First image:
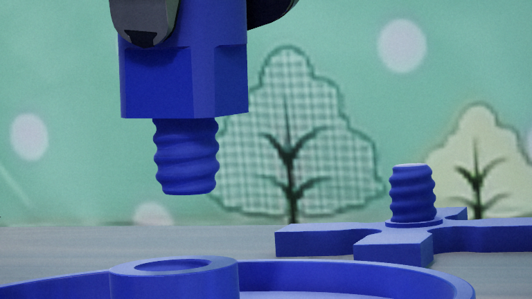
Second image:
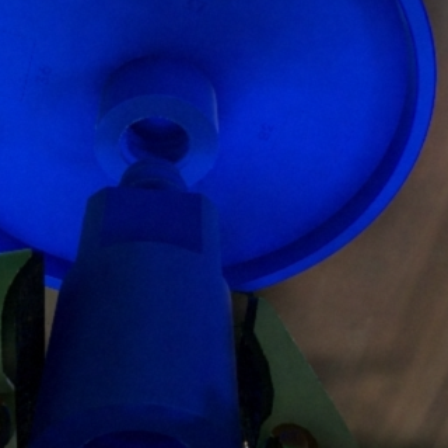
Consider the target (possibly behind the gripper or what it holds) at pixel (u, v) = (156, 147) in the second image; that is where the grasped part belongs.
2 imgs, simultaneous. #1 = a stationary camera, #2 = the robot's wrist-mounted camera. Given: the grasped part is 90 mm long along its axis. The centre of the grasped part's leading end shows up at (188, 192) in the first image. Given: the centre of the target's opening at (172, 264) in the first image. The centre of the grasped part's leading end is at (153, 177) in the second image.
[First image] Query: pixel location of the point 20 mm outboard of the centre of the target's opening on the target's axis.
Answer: (168, 206)

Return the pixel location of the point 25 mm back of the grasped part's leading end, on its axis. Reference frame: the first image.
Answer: (186, 118)

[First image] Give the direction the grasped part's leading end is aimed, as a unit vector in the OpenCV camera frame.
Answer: [0.03, 1.00, 0.08]

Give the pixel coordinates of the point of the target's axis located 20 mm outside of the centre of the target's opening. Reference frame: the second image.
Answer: (154, 186)

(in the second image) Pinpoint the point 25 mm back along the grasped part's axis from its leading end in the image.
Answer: (149, 234)

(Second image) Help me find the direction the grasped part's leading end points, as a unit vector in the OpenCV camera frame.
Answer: [-0.03, -0.53, 0.85]

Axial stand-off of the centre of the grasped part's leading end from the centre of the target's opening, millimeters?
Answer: 24.3 mm

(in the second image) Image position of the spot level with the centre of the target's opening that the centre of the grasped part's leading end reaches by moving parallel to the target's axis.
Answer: (155, 129)

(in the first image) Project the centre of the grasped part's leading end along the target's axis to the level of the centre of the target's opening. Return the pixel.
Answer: (193, 264)

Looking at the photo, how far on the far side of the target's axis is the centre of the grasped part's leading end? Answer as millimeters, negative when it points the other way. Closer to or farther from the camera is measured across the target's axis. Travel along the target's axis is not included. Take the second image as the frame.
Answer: -7.6

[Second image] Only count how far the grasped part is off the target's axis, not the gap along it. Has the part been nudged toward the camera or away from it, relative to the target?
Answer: Toward it

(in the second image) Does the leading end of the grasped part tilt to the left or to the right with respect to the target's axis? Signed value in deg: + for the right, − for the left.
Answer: 0

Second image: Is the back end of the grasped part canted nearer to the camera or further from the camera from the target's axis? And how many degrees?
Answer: Nearer, 2°

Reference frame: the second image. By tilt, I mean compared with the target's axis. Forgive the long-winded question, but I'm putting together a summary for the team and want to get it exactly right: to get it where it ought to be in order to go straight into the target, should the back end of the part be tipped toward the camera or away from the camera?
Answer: Away

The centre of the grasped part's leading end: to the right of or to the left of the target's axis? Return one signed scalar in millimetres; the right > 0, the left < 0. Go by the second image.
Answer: -0.5

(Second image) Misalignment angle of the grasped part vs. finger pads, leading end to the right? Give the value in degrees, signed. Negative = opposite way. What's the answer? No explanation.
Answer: 1

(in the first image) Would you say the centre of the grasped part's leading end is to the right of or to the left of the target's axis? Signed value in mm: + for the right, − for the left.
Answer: 7.1

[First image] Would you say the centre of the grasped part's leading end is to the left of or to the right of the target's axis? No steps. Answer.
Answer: Right
